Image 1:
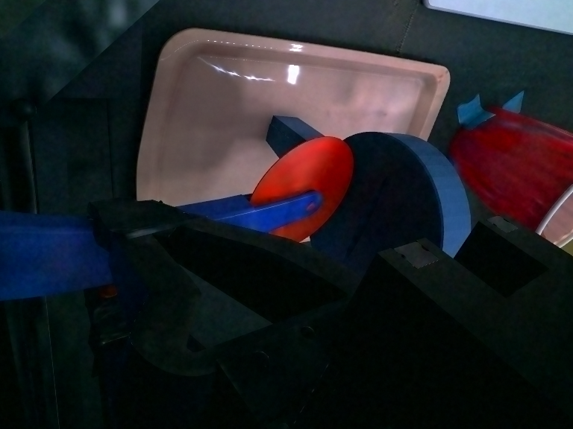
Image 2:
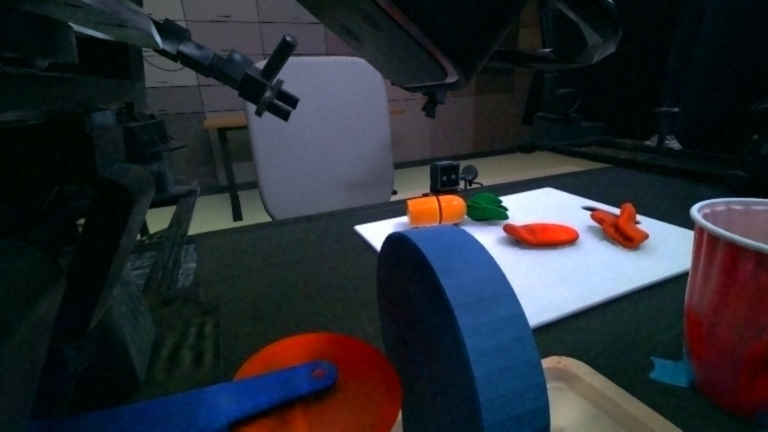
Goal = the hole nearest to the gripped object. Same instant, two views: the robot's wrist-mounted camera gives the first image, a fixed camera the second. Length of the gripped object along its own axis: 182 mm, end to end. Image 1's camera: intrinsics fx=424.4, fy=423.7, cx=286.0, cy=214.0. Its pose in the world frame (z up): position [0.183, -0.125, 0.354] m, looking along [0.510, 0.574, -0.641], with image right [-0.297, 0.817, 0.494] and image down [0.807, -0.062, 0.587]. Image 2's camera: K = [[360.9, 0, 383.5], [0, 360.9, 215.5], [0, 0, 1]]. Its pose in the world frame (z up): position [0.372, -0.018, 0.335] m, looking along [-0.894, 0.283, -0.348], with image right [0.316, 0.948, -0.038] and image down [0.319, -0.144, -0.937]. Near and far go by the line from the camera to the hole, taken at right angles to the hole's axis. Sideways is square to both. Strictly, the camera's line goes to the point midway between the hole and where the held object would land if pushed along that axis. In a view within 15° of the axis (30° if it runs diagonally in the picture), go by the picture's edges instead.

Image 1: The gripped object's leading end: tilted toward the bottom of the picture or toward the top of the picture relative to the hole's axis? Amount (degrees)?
up, 5°

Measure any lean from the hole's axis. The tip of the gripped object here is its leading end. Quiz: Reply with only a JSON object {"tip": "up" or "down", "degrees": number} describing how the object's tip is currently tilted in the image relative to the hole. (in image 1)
{"tip": "up", "degrees": 5}

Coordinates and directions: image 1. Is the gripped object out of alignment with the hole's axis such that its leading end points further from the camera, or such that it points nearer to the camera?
further

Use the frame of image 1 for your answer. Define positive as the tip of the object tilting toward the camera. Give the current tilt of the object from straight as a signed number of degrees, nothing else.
-6

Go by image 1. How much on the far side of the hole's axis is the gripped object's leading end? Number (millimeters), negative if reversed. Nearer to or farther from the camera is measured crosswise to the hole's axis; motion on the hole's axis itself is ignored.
+6.3

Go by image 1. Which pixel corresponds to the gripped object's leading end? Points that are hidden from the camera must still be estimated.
(346, 190)

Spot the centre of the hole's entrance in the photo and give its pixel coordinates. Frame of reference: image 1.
(363, 224)

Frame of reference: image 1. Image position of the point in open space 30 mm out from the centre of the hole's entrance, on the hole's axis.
(313, 229)

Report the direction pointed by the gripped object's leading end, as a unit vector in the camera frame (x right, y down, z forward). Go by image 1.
[0.75, -0.14, 0.65]

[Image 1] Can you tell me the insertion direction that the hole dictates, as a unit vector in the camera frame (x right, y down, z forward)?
[0.82, -0.06, 0.57]

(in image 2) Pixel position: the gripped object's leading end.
(396, 373)

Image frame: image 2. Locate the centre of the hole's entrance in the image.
(413, 355)

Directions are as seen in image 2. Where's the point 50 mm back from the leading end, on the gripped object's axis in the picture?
(258, 398)

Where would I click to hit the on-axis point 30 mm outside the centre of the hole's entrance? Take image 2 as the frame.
(327, 378)

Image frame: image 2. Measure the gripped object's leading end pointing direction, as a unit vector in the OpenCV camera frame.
[0.94, -0.03, 0.33]

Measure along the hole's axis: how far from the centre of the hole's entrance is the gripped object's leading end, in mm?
3.2 mm

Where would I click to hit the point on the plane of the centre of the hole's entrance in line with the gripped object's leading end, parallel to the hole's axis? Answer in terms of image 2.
(404, 370)

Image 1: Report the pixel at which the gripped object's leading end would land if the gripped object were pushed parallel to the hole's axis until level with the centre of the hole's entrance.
(351, 190)

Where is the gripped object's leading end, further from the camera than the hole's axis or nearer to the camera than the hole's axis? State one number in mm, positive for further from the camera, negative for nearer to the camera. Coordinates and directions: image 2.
+17.4

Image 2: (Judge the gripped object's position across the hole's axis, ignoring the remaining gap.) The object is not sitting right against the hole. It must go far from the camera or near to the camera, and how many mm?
Near to the camera, by 17.4 mm.
